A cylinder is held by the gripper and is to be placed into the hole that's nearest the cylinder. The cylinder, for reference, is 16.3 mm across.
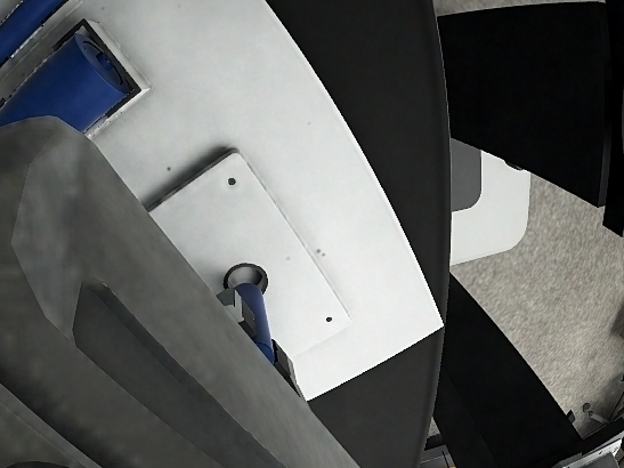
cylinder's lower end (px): [246, 297]
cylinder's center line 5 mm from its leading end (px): [246, 302]
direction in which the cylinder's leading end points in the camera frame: [-0.01, -0.39, 0.92]
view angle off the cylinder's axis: 28°
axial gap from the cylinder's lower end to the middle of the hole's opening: 6 mm
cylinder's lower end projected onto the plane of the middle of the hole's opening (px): [245, 290]
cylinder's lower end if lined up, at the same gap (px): [246, 289]

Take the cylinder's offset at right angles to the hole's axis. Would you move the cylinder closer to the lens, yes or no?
Yes

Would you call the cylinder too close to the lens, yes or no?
No

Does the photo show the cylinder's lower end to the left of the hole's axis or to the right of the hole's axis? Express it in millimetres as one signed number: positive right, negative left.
-1

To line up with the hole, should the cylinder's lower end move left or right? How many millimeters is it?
1 mm right
